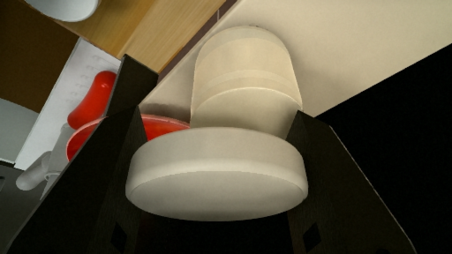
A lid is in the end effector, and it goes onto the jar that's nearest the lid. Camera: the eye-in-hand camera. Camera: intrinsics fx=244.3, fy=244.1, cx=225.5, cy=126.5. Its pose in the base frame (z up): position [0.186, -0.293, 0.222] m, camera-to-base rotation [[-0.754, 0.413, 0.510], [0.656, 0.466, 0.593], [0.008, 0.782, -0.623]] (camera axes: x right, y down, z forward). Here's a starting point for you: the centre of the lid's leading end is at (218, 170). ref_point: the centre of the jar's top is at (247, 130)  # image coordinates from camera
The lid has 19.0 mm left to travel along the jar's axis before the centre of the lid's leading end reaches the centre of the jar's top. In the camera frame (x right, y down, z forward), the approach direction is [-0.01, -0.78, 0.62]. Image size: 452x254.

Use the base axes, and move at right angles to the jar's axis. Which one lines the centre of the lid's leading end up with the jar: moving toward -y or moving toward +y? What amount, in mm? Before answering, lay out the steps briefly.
Move to the right ≈ 9.3 mm, along [-0.78, 0.62, 0.00]
Move further from the camera ≈ 7.3 mm, along [0.62, 0.78, 0.00]
y: 9.3 × 0.62 + 7.3 × 0.78 = 11.5 mm
Answer: 11.5 mm +y
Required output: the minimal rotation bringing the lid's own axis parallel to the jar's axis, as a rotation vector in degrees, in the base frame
[5, -3, 0]
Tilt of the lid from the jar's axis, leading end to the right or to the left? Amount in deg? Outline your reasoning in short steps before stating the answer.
Leading end at (218, 170)
10 mm back along its center line: (217, 208)
If it were straight, that would be at (217, 206)
The difference has a component of 0.1 px to the right
At about 4.01 px/mm, that's 0.1 / 4.01 = 0.0 mm
Its rear end leans asin(0.0 / 10) = 0° that way
Answer: 0°
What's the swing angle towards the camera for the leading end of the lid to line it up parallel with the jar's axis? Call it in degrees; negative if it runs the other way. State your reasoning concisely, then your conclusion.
Leading end at (218, 170)
10 mm back along its center line: (217, 208)
If it were straight, that would be at (217, 206)
The difference has a component of 1.5 px further from the camera
At about 1.49 px/mm, that's 1.5 / 1.49 = 1.0 mm
Its rear end leans asin(1.0 / 10) = 6° that way, so its leading end points nearer to the camera
Answer: -6
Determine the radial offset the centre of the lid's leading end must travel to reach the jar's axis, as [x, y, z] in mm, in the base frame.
[-2.8, 11.5, 0.0]
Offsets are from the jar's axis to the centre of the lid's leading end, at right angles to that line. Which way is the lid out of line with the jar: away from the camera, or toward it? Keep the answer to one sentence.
It is out of line toward the camera.
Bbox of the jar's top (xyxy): [190, 88, 306, 160]
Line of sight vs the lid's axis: 67°
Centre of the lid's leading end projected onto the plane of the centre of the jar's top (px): (218, 118)
